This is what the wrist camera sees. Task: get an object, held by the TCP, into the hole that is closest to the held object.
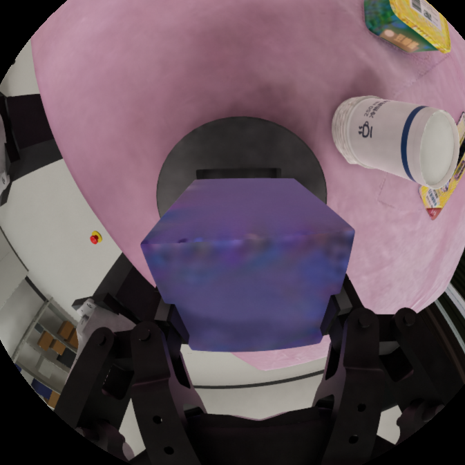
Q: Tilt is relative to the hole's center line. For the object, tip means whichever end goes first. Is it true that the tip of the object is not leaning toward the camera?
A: Yes
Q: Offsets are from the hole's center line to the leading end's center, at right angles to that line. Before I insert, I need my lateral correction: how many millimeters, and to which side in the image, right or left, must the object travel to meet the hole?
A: 4.8 mm, left
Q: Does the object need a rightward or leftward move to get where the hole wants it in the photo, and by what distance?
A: Leftward, 4.8 mm
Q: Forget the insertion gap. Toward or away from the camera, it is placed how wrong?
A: Too much toward the camera
